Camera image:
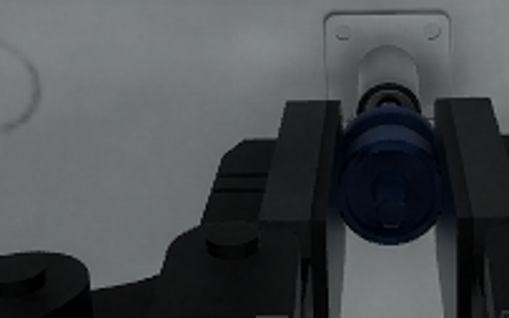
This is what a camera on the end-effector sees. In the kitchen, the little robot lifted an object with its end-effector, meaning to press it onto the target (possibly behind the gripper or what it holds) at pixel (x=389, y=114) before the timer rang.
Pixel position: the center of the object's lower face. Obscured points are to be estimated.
(389, 157)
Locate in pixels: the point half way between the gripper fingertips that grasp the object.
(390, 193)
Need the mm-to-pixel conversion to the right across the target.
7.7
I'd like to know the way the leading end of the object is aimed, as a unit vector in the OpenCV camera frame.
[-0.02, -0.21, 0.98]
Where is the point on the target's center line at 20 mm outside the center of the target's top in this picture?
(390, 180)
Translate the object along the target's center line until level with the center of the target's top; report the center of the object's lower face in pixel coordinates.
(389, 151)
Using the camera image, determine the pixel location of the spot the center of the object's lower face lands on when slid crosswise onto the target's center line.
(389, 120)
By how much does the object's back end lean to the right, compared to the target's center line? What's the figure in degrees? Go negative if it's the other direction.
0
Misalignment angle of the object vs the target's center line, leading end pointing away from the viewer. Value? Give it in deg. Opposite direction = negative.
8
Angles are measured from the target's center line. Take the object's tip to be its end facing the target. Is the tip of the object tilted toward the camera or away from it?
away
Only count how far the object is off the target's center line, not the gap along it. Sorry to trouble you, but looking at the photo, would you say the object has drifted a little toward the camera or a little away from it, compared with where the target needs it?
away
